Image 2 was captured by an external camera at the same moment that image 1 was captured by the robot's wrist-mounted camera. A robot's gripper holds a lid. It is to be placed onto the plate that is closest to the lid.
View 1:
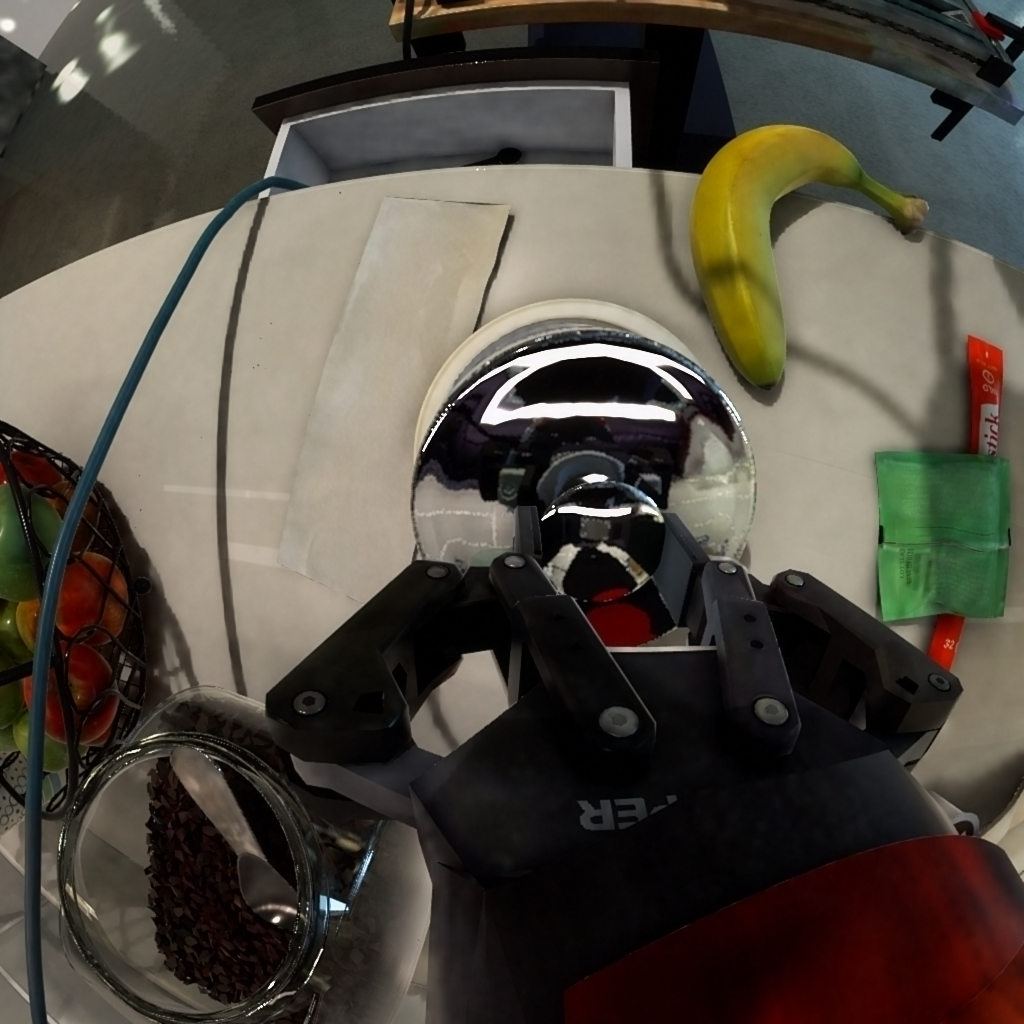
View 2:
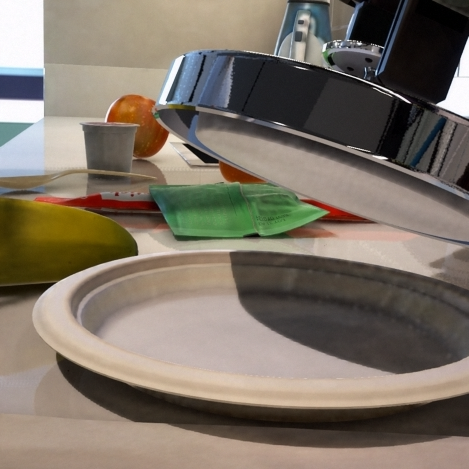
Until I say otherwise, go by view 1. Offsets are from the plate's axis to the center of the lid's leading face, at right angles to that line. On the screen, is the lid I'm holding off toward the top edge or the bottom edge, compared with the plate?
bottom
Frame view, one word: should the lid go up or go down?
up
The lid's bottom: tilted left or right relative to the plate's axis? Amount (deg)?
8° left
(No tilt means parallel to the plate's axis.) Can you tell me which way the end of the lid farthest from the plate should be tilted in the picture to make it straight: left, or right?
Left
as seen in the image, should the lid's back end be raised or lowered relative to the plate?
it should be raised.
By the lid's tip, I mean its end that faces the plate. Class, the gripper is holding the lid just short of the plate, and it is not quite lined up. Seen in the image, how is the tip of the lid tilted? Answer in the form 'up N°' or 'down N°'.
up 21°
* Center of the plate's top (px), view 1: [571, 451]
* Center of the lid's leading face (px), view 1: [584, 497]
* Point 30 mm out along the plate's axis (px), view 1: [569, 444]
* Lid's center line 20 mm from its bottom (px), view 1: [591, 517]
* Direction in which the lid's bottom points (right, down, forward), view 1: [0.01, -0.39, 0.92]
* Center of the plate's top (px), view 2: [277, 299]
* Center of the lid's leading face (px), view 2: [338, 189]
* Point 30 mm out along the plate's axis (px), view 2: [282, 206]
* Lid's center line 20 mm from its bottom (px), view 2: [359, 132]
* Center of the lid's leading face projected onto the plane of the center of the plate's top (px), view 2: [331, 292]
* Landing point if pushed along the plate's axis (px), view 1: [585, 497]
